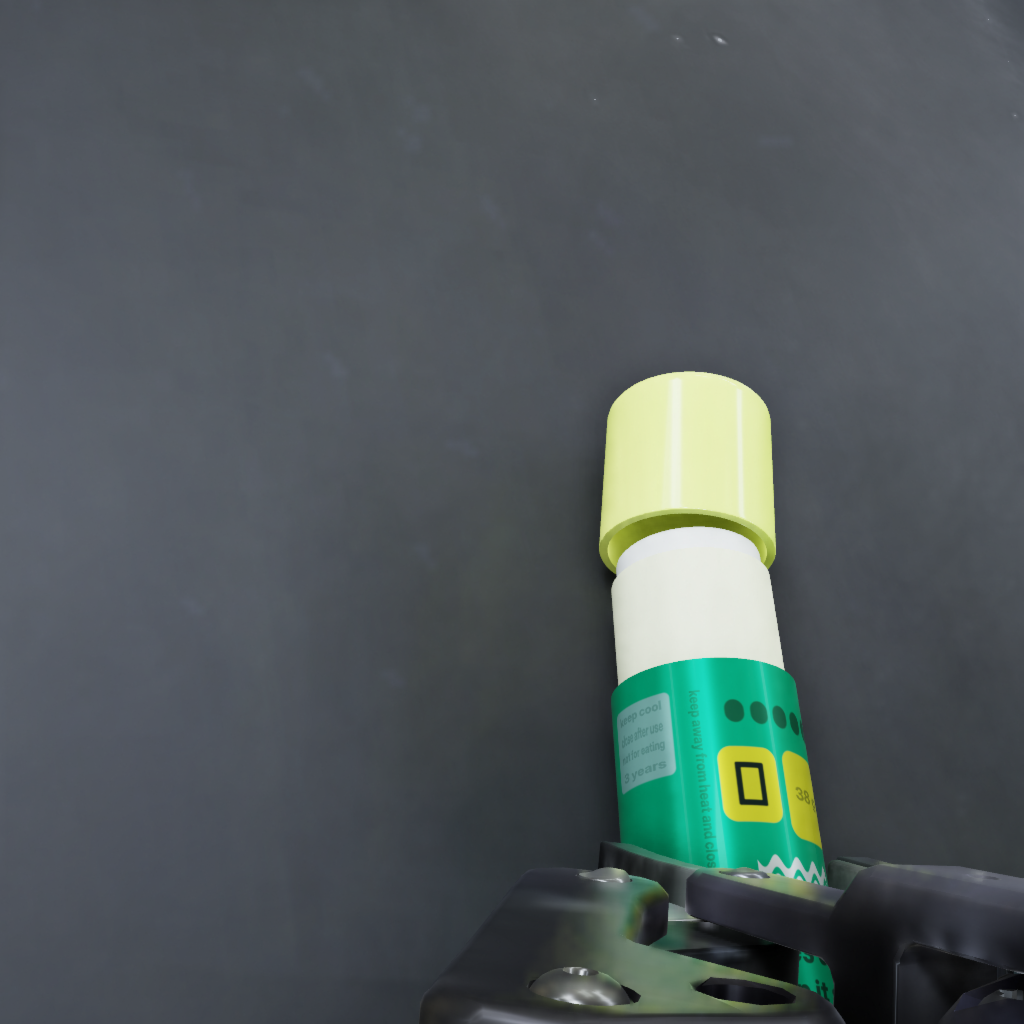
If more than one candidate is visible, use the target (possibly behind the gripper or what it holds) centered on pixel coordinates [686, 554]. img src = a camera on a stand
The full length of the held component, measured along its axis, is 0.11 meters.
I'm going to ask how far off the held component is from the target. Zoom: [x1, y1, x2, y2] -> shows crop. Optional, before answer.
[400, 410, 900, 910]
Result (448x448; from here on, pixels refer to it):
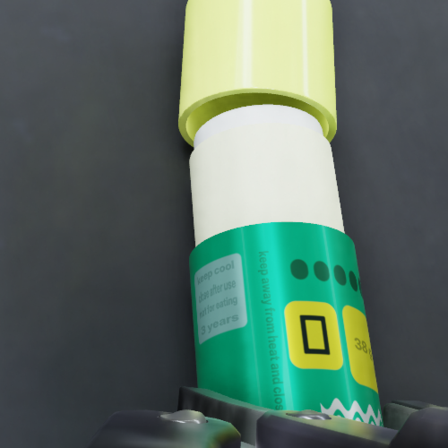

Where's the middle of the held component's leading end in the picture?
(257, 135)

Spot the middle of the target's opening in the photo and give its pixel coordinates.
(256, 129)

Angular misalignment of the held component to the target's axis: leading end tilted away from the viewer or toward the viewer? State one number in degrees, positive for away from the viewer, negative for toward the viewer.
0.4

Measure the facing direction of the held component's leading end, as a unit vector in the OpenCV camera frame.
[-0.02, -0.85, 0.53]

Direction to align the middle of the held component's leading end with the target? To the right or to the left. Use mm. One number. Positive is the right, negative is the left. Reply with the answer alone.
-0.1

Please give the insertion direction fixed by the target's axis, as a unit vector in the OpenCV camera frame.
[0.09, -0.86, 0.51]

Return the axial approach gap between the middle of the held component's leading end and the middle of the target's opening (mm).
2.0

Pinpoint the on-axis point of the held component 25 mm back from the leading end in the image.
(271, 255)

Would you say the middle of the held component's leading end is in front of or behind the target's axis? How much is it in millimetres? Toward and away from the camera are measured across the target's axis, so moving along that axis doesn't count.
0.9 mm in front

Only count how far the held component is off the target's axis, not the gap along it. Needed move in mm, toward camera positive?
-0.9 mm

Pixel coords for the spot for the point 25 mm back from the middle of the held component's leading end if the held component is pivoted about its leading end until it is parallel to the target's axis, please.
(255, 256)

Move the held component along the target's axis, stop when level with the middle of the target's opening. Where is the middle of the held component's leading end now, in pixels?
(257, 126)

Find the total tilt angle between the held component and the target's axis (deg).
6.3
